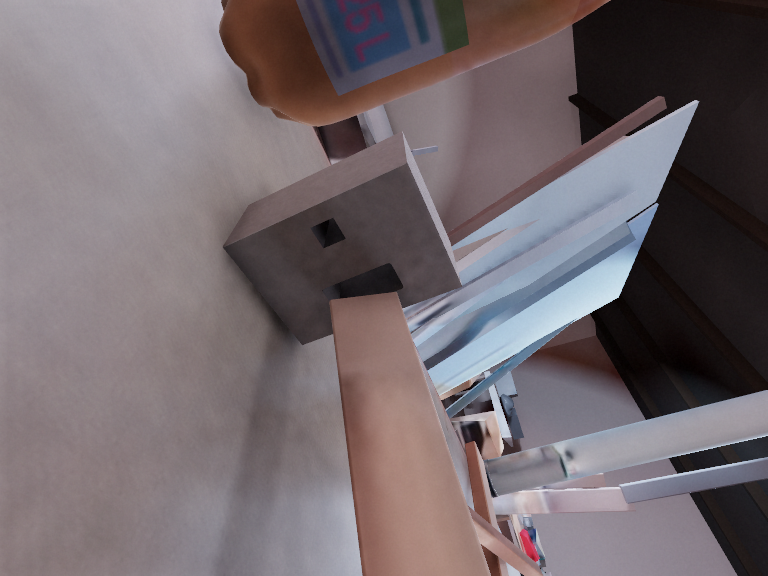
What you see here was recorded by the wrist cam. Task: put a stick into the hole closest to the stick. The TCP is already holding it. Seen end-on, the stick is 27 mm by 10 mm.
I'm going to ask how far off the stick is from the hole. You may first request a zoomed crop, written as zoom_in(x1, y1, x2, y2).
zoom_in(180, 136, 620, 576)
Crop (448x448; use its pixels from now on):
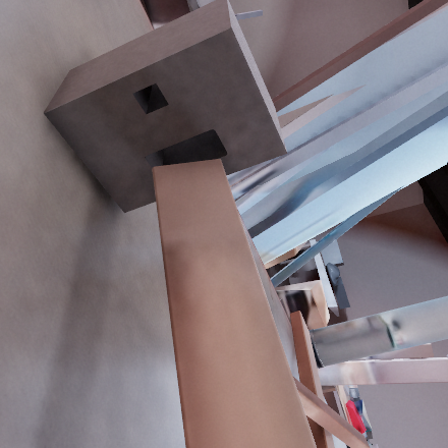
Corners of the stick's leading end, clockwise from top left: (151, 166), (221, 158), (221, 177), (154, 186)
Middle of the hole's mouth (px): (186, 155)
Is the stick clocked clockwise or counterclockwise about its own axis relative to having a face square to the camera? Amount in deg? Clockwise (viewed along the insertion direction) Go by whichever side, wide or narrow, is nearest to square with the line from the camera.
Clockwise, 7.2°
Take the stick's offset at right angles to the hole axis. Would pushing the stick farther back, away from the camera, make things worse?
Yes
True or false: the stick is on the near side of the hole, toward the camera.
False
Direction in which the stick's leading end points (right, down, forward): [-0.18, -0.60, 0.78]
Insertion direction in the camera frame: [-0.01, -0.59, 0.81]
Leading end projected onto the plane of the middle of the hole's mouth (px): (187, 165)
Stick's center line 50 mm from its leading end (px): (211, 279)
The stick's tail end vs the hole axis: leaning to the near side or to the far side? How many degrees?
Far side, 0.9°
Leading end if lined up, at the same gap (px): (185, 162)
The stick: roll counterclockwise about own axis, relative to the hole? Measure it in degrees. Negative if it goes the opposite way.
-24.4
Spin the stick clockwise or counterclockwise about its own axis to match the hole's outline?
Counterclockwise
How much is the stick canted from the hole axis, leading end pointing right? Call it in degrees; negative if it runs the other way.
-9.9
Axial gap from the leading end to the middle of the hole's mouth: 4.3 mm
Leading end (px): (187, 172)
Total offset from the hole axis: 5.1 mm
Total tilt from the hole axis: 10.0°
